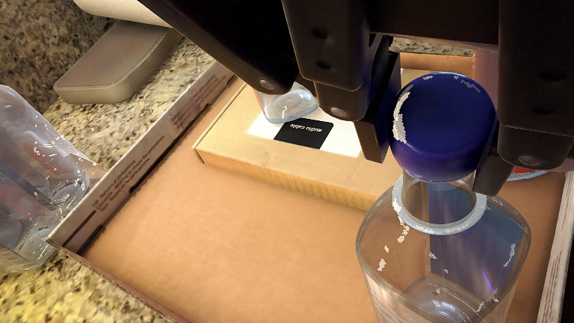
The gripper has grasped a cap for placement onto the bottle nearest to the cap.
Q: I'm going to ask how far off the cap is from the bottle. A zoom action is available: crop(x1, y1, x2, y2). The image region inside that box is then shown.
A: crop(350, 70, 520, 240)
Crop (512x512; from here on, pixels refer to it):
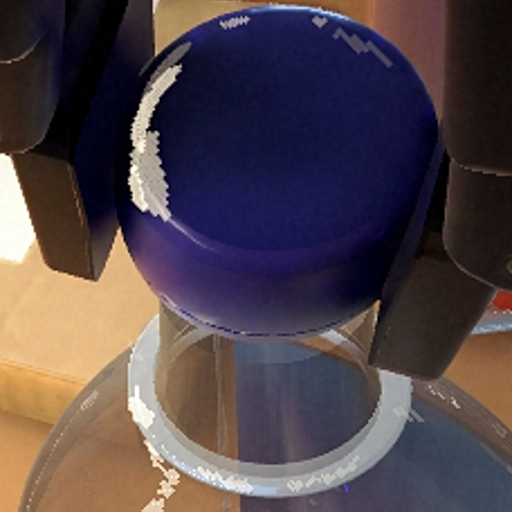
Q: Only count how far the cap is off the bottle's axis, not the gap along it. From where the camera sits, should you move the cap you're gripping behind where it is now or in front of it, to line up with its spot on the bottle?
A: In front
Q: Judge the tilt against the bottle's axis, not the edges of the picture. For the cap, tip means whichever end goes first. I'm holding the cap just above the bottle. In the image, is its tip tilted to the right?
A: No
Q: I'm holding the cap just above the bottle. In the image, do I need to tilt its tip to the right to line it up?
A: Yes
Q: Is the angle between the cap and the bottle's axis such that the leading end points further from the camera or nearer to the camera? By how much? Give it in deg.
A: 21 deg further
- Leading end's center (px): x=263, y=216
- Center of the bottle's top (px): x=263, y=281
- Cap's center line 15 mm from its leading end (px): x=269, y=158
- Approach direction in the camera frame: [0.28, 0.65, 0.71]
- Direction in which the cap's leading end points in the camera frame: [0.31, 0.34, 0.89]
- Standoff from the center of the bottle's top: 8.9 mm
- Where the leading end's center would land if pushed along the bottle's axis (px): x=264, y=269
